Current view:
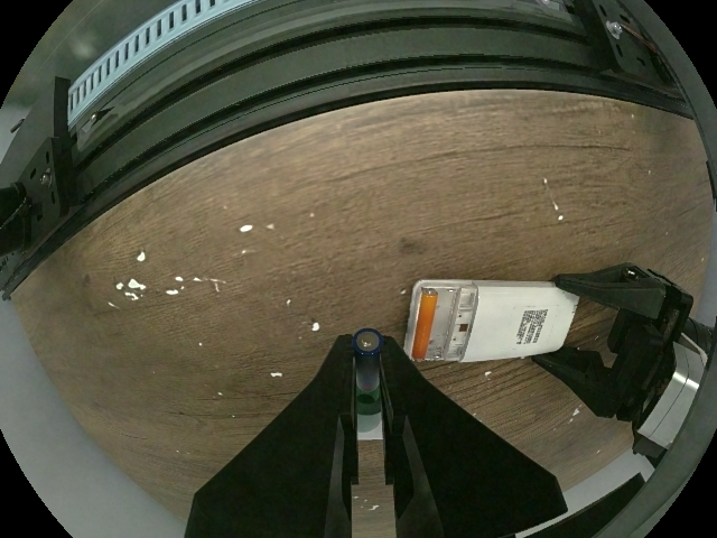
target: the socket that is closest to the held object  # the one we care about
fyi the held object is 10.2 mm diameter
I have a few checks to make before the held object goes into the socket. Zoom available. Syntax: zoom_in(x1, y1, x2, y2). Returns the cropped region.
zoom_in(290, 300, 410, 420)
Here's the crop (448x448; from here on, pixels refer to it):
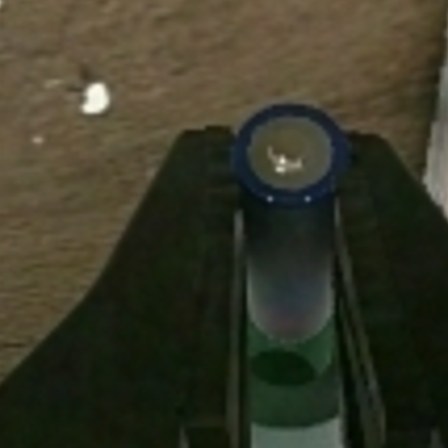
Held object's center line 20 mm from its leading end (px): (290, 248)
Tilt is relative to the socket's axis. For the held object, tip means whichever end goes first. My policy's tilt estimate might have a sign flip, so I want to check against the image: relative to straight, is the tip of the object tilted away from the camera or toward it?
The tip is tilted away from the camera.
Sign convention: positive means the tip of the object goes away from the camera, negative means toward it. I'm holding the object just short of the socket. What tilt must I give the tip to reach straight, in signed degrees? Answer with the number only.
-6
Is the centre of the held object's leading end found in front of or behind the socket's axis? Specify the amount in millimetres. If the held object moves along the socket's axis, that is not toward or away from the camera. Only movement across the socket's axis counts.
3.3 mm behind
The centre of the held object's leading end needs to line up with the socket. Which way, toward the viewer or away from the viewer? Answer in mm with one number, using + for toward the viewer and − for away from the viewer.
+3.3
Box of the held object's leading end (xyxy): [249, 267, 332, 344]
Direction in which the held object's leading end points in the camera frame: [0.03, 0.67, 0.75]
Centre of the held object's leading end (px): (290, 305)
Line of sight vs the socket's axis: 21 degrees
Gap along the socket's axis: 5.4 mm
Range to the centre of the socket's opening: 13.2 cm
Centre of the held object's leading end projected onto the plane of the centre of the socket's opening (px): (287, 321)
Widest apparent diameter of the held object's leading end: 83 px
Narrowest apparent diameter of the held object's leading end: 76 px
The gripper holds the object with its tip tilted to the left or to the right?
The tip is tilted to the right.
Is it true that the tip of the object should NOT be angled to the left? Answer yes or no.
no
